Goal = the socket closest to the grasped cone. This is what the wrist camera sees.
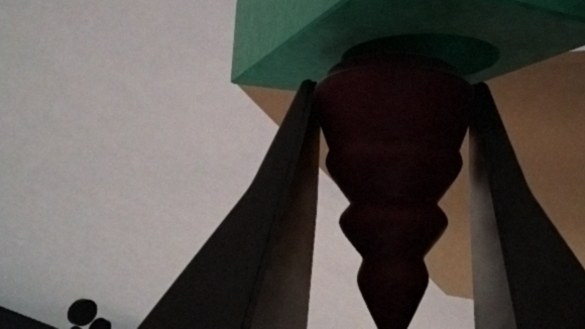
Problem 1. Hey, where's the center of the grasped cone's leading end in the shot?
[395, 72]

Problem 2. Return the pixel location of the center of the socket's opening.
[420, 60]

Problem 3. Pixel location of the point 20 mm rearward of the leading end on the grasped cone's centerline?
[394, 165]

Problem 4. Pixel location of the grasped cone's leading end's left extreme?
[327, 73]

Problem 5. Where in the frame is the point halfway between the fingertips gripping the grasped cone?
[398, 101]

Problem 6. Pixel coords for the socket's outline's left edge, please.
[341, 62]

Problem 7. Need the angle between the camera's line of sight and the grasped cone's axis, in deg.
69.5

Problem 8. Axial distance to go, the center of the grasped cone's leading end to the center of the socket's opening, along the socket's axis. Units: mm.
4.0 mm

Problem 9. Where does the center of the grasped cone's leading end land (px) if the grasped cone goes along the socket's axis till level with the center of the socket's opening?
[394, 55]

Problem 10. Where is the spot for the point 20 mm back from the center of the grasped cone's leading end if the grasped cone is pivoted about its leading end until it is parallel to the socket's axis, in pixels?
[396, 166]

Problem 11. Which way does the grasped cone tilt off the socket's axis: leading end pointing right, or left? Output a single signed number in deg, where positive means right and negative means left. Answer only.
1.5

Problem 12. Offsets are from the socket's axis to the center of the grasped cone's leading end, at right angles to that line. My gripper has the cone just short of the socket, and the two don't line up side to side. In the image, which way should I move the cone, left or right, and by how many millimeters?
Right, 5.7 mm

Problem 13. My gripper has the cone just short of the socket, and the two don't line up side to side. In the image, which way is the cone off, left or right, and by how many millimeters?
Left, 5.7 mm

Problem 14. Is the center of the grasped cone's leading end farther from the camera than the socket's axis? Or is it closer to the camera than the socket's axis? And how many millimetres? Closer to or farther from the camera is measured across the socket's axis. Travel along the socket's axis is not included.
4.0 mm closer

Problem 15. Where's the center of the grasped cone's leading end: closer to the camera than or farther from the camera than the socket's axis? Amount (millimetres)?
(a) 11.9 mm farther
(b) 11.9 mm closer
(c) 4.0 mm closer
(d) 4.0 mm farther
c
